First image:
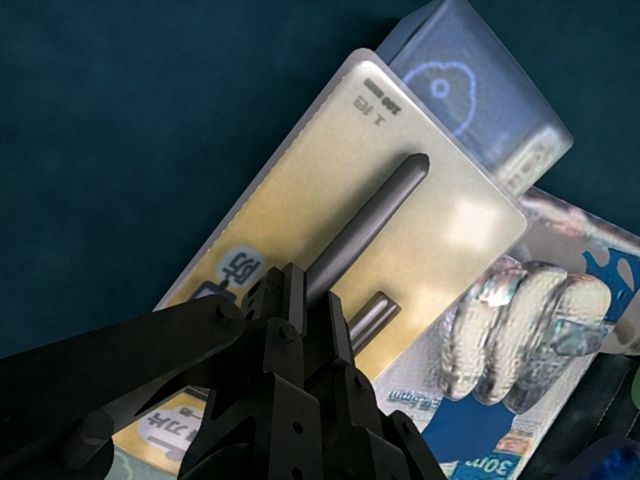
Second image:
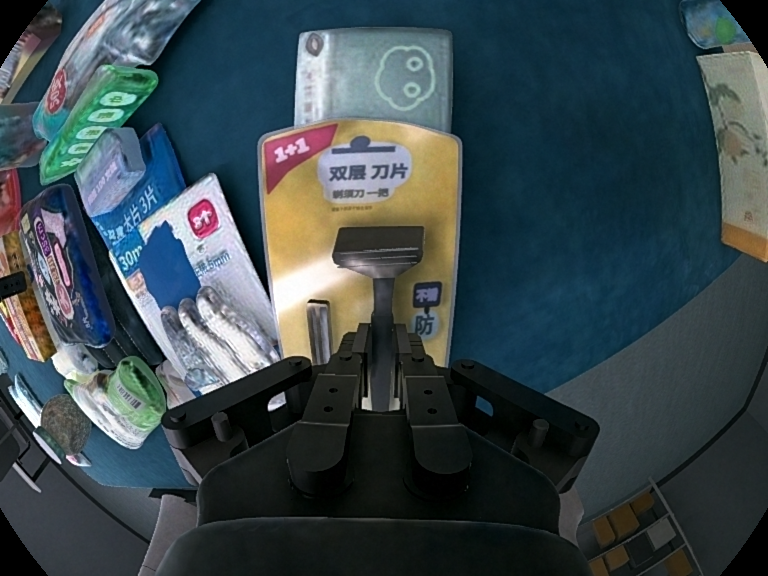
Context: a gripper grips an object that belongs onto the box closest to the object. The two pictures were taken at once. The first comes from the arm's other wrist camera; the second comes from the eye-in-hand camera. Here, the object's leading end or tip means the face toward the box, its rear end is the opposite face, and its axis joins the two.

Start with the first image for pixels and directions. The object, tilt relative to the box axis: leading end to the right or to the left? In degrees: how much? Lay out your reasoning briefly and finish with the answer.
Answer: Leading end at (293, 324)
10 mm back along its center line: (294, 338)
If it were straight, that would be at (294, 338)
The difference has a component of 0.0 px to the left
At about 2.58 px/mm, that's 0.0 / 2.58 = 0.0 mm
Its rear end leans asin(0.0 / 10) = 0° that way
Answer: 0 degrees
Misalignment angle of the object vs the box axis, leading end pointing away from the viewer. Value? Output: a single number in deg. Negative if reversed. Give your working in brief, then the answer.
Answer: Leading end at (293, 324)
10 mm back along its center line: (294, 338)
If it were straight, that would be at (294, 338)
The difference has a component of 0.2 px away from the viewer
At about 2.19 px/mm, that's 0.2 / 2.19 = 0.1 mm
Its rear end leans asin(0.1 / 10) = 1° that way, so its leading end points toward the viewer
Answer: -1
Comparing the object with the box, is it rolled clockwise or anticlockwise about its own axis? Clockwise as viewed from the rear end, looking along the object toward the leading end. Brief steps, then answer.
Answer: Across its leading end, its midline runs from (189, 257) to (378, 379)
Matched to the box, that would run from (191, 254) to (376, 381)
So it's rolled about 2° anticlockwise
Answer: anticlockwise
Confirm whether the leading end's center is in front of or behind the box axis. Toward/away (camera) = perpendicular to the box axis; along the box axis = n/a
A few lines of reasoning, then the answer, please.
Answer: The first image: leading end at (293, 324), box at (276, 331)
The second image: leading end at (362, 310), box at (366, 293)
Let g be the gap along the axis, d the offset away from the first image's camera, and s the offset to the right in the first image
s ≈ 7.0 mm
In the first image it looks -2.3 mm out along the axis: 0.55 g + 0.84 d - 0.03 s = -2.3
In the second image it looks 9.1 mm out along the axis: 0.4 g - 0.59 d + 0.7 s = 9.1
Solving: g = 3.5 mm, d = -4.8 mm
Answer: in front
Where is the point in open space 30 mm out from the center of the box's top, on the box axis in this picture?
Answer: (278, 379)
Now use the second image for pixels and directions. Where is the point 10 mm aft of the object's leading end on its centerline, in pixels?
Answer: (361, 319)
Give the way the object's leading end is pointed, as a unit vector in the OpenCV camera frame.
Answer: [0.00, -0.38, 0.93]
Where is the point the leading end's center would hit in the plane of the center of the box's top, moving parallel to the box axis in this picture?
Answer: (363, 307)
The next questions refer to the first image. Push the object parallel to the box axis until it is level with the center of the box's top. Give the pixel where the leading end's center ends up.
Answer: (292, 320)
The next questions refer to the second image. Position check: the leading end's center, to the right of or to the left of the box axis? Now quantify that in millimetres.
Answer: left, 0.8 mm
